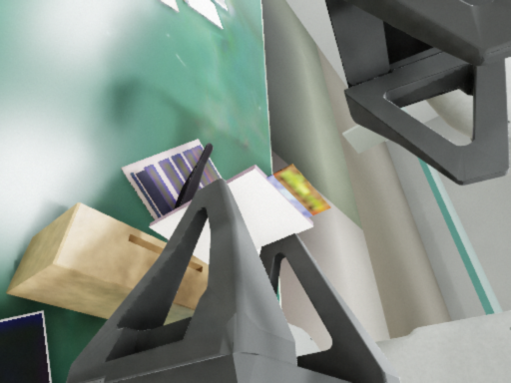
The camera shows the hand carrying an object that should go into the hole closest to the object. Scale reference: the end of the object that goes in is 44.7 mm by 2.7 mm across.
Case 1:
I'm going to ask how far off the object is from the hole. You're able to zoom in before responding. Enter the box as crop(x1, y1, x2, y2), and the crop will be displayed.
crop(90, 93, 380, 383)
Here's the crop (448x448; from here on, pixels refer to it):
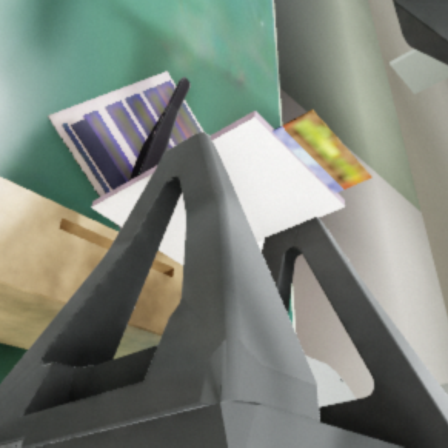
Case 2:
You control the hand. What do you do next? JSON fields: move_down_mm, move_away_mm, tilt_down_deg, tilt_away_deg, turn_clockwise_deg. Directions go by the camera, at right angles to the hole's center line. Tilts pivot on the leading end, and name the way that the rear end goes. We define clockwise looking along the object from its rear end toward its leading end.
{"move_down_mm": 0.4, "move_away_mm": -6.7, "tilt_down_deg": 0, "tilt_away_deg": -3, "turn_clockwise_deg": -6}
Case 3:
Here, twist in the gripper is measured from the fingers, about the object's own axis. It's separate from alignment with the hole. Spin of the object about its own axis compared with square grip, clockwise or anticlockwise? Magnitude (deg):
Clockwise, 5.4°
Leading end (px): (144, 237)
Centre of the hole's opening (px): (121, 250)
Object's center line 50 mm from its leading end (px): (265, 182)
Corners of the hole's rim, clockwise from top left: (62, 217), (174, 267), (173, 277), (59, 228)
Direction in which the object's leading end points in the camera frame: [-0.80, 0.40, 0.45]
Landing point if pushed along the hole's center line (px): (135, 242)
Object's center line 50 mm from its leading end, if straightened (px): (260, 183)
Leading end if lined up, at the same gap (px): (131, 245)
